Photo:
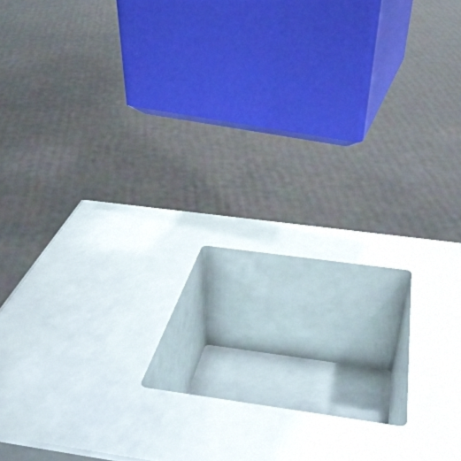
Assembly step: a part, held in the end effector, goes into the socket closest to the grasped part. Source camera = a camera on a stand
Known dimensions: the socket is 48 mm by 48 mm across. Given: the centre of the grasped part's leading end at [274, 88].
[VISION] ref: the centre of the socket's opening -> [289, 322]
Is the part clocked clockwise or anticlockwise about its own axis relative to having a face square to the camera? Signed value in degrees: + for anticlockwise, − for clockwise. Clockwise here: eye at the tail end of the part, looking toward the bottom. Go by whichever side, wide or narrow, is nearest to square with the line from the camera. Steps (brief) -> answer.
Across its bottom, its midline runs from [175, 74] to [381, 104]
Square to the camera, that would run from [167, 85] to [383, 92]
So it's rolled about 16° clockwise
=> -16
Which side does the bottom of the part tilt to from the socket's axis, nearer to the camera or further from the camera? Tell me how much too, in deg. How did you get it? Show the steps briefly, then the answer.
If it were straight, the part would be seen about 69° from end-on
It's seen about 69° from end-on
Its tail end leans 69 - 69 = 0°
=> 0 degrees
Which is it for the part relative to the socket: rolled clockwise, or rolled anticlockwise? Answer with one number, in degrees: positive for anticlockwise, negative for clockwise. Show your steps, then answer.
Across its bottom, its midline runs from [175, 74] to [381, 104]
Matched to the socket, that would run from [170, 79] to [383, 98]
So it's rolled about 8° clockwise
=> -8
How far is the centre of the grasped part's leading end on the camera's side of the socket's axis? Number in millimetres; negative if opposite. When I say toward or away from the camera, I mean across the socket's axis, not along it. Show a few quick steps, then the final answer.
Bottom at [274, 88], socket at [289, 322]
Gap along the axis ≈ 35.0 mm
Pushed straight in, it lands at [268, 233]
Its miss has a component of 87.1 px further from the camera
Scale that way ≈ 2.62 px/mm
Offset = 87.1 / 2.62 = 33.2 mm
=> -33.2
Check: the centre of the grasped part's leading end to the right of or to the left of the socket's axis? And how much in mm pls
left, 5.6 mm
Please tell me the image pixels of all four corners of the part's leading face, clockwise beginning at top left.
[128, 114], [212, 41], [400, 66], [358, 152]
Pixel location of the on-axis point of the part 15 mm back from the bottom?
[277, 12]
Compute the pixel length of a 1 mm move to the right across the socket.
4.9
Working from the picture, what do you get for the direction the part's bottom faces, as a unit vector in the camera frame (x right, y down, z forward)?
[-0.02, 0.76, 0.65]
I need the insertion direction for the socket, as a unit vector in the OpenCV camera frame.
[-0.02, 0.76, 0.65]
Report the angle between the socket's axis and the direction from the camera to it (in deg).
51 degrees
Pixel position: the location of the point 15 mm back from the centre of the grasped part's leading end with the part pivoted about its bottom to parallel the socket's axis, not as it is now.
[277, 12]
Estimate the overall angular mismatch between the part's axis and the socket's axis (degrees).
0 degrees
